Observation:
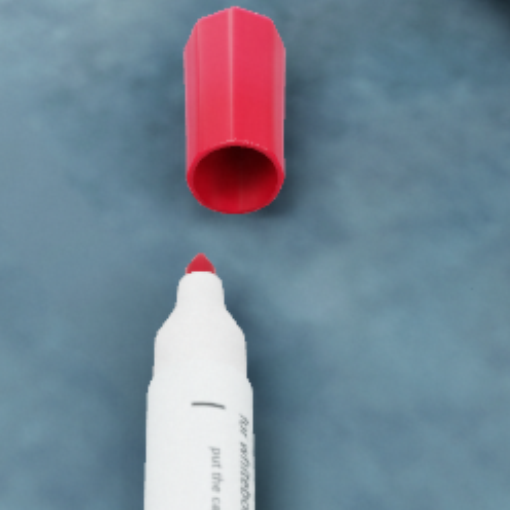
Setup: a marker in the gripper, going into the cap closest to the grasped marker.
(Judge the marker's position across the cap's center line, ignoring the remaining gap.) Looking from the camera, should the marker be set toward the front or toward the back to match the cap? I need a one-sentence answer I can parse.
It should be set toward the back.

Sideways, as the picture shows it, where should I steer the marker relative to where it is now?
Further right

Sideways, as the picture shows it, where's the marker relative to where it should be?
Too far left

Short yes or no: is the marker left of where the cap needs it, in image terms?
Yes
